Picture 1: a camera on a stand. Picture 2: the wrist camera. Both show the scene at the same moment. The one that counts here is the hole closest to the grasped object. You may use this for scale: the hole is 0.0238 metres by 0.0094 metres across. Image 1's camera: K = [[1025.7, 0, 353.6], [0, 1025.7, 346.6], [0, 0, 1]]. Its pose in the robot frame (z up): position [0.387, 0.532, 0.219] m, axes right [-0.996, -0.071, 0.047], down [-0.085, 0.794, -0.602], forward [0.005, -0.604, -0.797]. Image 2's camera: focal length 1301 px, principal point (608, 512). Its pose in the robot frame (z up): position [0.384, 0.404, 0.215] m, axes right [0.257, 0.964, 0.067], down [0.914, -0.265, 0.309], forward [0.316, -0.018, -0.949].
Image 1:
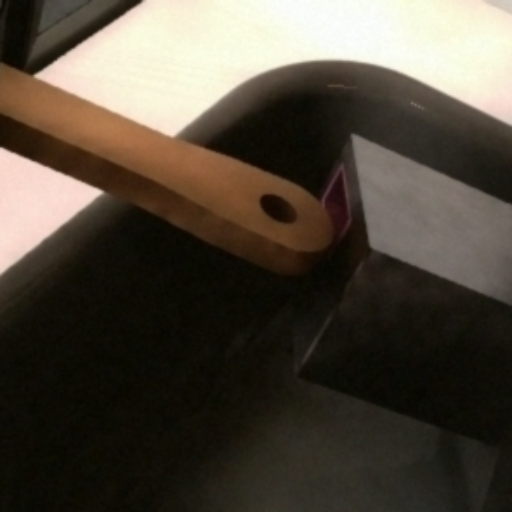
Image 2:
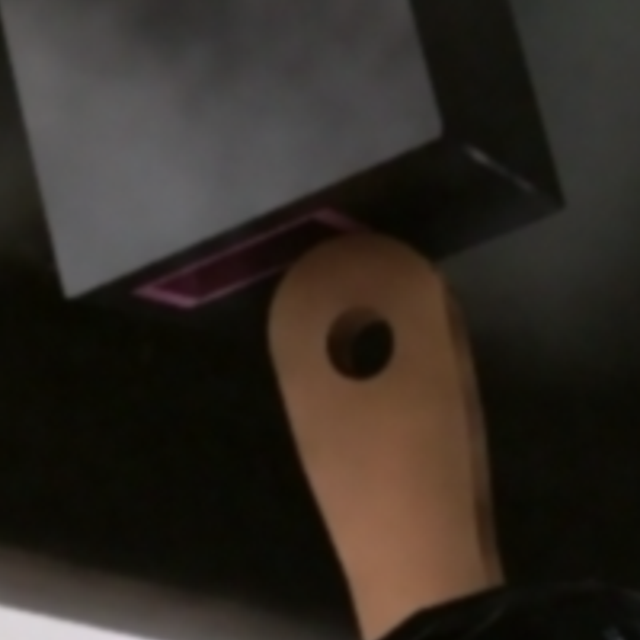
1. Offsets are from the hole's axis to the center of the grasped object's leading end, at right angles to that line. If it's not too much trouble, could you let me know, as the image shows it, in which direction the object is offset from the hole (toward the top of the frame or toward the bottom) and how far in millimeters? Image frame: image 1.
Toward the bottom of the frame, 8.0 mm
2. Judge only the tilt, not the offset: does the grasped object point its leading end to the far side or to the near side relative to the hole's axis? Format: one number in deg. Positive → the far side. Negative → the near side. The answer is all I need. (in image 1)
0.7
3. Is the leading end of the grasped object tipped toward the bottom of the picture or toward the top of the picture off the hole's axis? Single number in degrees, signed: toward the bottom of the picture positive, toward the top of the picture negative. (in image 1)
1.0
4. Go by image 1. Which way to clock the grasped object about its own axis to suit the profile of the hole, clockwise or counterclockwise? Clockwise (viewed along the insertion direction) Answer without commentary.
counterclockwise
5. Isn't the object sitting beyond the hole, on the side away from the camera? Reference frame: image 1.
No
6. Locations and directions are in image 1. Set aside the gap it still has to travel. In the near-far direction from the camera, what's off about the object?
It's too near the camera.
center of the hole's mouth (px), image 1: (335, 209)
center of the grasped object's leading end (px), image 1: (326, 244)
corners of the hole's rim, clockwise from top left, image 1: (341, 168), (348, 219), (329, 253), (323, 200)
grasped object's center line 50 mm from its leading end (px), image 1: (108, 152)
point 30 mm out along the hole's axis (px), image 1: (212, 158)
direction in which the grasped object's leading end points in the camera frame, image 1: [0.88, 0.34, 0.34]
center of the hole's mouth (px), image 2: (253, 260)
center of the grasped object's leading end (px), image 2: (346, 245)
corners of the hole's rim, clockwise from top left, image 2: (150, 287), (312, 217), (355, 234), (199, 300)
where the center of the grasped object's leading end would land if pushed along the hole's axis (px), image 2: (343, 235)
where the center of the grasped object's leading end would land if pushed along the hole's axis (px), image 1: (331, 246)
